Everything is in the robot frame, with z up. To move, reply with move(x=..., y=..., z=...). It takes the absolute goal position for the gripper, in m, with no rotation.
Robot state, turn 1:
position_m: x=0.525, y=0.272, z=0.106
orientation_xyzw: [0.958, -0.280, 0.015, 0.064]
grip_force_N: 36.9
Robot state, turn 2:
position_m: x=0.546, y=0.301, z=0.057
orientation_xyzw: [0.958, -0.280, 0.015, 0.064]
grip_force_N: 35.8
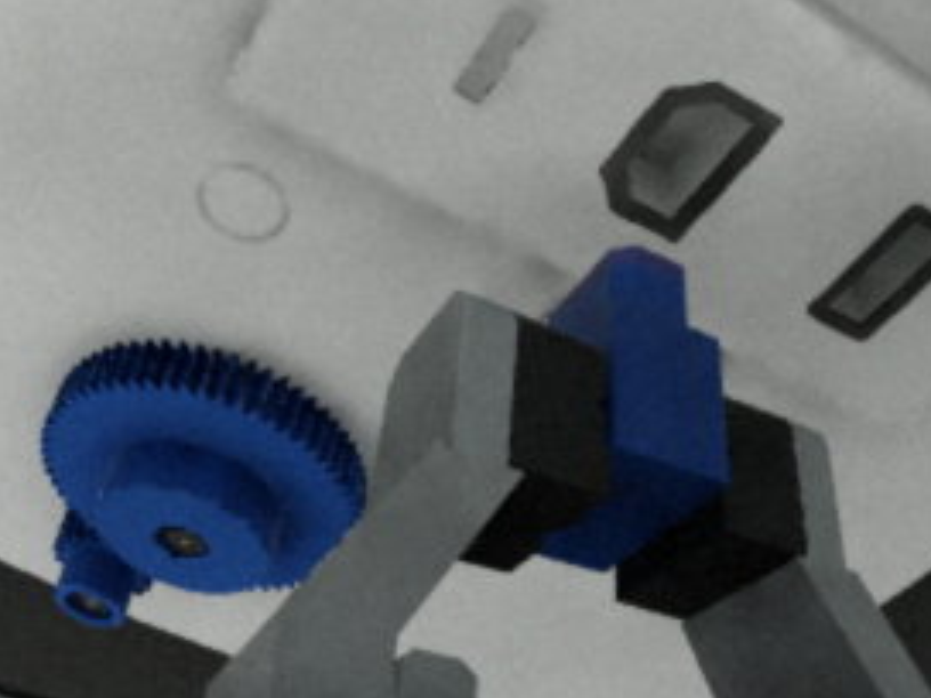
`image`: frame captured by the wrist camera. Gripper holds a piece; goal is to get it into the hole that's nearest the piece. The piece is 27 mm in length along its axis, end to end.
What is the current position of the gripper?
x=0.546, y=0.301, z=0.057
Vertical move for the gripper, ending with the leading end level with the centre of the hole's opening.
move(x=0.546, y=0.301, z=0.030)
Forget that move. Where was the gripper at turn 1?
x=0.525, y=0.272, z=0.106
